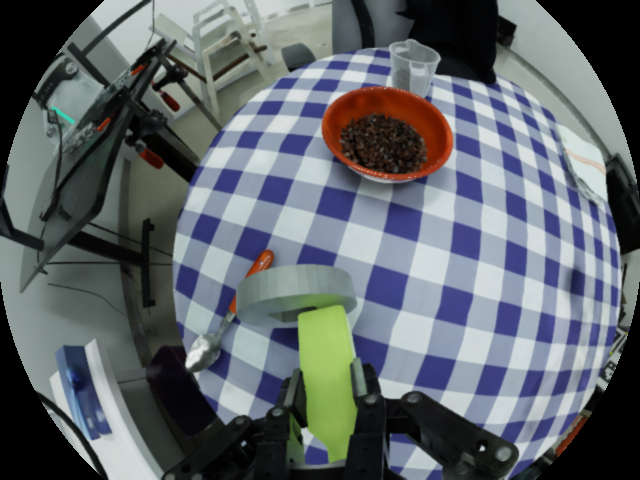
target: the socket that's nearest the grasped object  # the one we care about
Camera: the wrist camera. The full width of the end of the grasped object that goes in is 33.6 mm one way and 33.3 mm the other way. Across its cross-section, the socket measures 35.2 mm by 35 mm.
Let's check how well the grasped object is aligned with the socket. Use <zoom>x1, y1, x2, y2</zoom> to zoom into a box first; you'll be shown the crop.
<zoom>220, 240, 450, 470</zoom>
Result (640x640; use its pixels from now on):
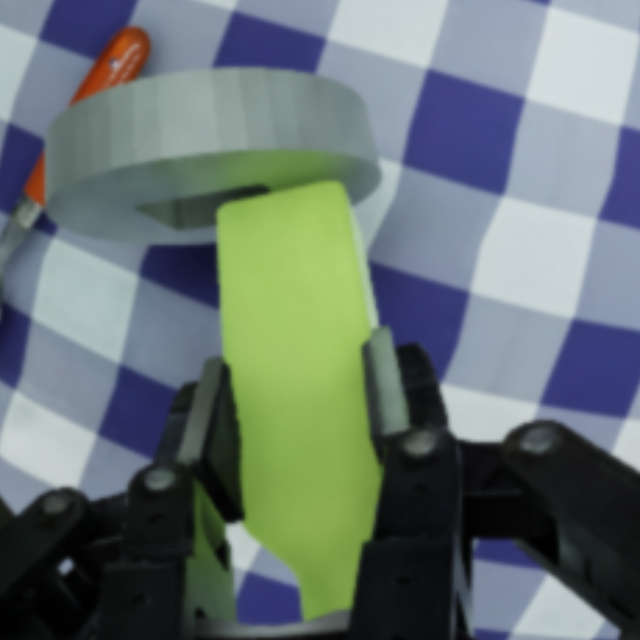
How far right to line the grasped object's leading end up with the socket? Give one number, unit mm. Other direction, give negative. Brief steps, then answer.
Leading end at [291, 216], socket at [215, 210]
Gap along the axis ≈ 4.1 mm
Pushed straight in, it lands at [289, 202]
Its miss has a component of 73.9 px right
Scale that way ≈ 3.7 px/mm
Offset = 73.9 / 3.7 = 20.0 mm
So: -20.0
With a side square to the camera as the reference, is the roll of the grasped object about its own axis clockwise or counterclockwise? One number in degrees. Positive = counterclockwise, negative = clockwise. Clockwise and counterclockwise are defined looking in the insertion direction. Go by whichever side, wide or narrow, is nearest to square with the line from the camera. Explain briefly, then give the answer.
Across its leading end, its midline runs from [234, 227] to [350, 203]
Square to the camera, that would run from [231, 222] to [351, 208]
So it's rolled about 11° counterclockwise
So: 11
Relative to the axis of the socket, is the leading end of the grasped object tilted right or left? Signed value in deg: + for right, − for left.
3
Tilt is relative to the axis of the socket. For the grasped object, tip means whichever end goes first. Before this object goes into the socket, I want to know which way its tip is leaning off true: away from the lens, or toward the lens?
Away from the lens
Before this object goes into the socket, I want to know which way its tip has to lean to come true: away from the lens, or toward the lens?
Toward the lens
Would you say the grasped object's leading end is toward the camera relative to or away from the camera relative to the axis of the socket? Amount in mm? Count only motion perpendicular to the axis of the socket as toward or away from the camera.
Can't tell exactly from this view: probably between 3.0 mm toward and 9.0 mm away. I'd look again from closer, or from another side.
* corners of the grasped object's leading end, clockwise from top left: [214, 201], [339, 173], [359, 227], [252, 250]
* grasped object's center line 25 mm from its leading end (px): [302, 301]
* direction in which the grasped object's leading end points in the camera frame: [-0.09, -0.66, 0.75]
